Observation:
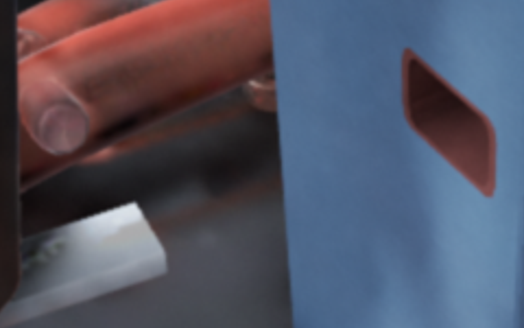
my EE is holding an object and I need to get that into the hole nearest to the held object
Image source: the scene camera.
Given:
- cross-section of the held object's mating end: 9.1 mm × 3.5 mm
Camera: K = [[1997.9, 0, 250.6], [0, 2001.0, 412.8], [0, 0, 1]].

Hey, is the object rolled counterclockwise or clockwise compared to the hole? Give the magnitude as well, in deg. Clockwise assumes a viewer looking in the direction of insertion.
Clockwise, 1°
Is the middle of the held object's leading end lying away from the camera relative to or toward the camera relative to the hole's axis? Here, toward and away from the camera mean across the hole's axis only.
Away
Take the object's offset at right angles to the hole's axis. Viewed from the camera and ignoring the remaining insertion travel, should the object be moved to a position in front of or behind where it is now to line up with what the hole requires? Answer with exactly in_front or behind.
in_front
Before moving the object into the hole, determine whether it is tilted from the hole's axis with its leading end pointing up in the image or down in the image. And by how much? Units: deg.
Down, 6°
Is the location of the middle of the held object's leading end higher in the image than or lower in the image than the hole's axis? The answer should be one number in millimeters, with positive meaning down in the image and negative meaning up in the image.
-2.0
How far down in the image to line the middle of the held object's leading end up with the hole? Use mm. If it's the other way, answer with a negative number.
2.0
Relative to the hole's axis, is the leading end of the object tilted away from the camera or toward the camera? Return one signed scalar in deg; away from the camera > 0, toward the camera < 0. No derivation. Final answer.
-5
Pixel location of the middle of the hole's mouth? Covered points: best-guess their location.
[447, 122]
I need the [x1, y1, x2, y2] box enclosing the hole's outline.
[407, 52, 490, 193]
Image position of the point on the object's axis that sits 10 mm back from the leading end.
[61, 267]
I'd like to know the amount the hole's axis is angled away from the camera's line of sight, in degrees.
63°
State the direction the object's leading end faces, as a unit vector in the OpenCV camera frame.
[0.91, -0.33, 0.24]
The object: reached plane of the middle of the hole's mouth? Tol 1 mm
No
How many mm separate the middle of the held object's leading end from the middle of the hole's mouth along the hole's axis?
33.1 mm
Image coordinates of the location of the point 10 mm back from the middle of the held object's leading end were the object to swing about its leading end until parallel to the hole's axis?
[67, 275]
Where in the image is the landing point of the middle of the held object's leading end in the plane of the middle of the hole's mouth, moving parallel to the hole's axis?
[410, 119]
